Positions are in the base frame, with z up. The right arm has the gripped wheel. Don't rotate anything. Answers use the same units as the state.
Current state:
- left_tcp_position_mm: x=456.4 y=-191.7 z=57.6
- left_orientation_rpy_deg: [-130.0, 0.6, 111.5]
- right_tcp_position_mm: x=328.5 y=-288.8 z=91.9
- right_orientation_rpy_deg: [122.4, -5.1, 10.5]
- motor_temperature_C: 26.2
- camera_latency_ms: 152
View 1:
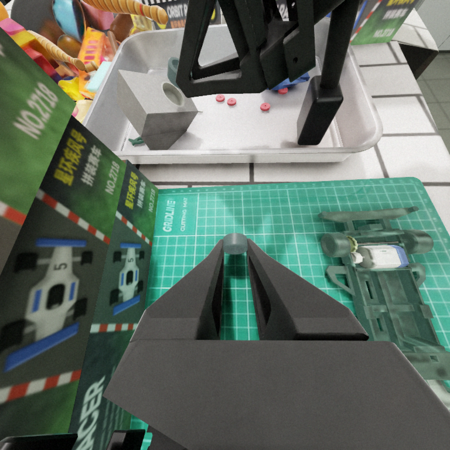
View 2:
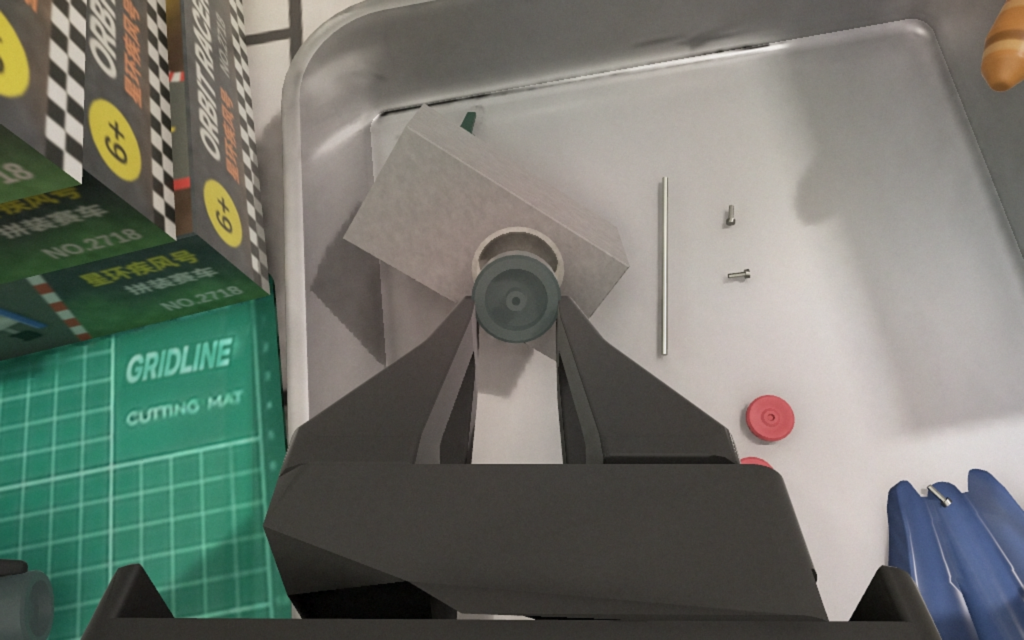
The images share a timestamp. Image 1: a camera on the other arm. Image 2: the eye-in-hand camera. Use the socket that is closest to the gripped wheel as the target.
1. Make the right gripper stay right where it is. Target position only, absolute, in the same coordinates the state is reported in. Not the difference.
x=328.5 y=-288.8 z=91.9
